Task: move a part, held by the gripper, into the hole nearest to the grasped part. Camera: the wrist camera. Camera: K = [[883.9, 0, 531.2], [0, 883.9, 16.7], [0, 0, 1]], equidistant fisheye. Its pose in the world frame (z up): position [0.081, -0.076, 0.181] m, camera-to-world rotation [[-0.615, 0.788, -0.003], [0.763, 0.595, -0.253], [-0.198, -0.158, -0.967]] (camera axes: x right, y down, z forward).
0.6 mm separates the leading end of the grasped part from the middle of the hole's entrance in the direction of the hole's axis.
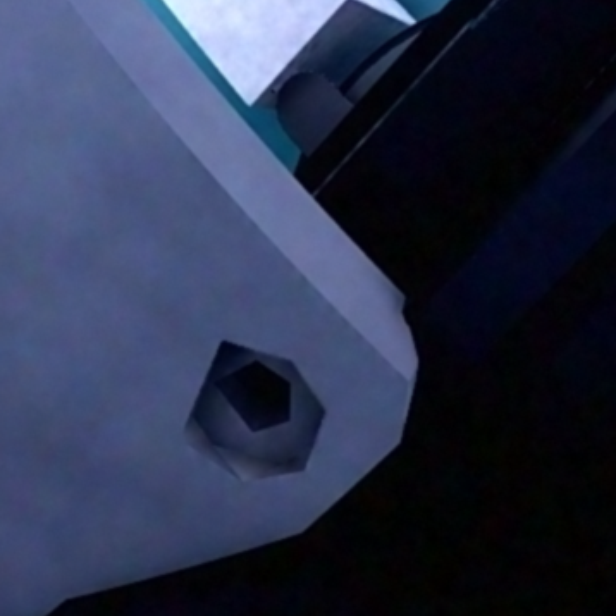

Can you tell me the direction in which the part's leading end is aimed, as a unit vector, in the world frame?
[-0.08, -0.99, -0.08]

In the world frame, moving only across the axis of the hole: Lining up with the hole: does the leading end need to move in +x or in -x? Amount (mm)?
3.4 mm -x

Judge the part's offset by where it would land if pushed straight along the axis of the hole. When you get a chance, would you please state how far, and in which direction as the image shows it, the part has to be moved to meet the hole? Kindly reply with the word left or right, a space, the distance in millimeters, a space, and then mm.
right 3.2 mm

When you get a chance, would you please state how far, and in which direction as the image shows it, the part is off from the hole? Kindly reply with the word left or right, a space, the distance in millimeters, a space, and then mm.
left 3.2 mm

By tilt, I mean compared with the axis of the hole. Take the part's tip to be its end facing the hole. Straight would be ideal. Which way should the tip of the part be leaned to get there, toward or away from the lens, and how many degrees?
Toward the lens, 5°

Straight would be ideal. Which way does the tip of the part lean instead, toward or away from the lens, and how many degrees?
Away from the lens, 5°

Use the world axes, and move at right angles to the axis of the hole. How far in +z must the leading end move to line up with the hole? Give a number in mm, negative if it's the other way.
0.2

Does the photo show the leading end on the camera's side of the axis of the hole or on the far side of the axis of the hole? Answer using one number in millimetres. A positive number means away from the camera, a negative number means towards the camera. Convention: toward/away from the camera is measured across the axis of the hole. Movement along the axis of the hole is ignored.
1.1

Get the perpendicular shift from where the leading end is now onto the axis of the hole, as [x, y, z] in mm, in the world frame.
[-3.4, 0.3, 0.2]

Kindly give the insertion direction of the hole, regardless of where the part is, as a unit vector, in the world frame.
[-0.10, -1.00, 0.00]

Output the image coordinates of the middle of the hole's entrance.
(296, 66)

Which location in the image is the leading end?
(287, 82)

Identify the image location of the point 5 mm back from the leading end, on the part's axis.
(303, 101)

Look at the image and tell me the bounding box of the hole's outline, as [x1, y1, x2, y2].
[270, 38, 323, 93]

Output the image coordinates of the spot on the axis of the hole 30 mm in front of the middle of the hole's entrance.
(406, 187)

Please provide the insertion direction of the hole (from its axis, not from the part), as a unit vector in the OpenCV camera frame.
[-0.70, -0.67, 0.25]

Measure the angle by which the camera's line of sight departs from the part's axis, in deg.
63

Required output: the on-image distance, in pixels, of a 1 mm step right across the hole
5.5

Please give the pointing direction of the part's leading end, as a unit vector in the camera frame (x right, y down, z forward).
[-0.69, -0.64, 0.33]

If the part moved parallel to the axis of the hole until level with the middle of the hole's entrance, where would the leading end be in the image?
(285, 79)
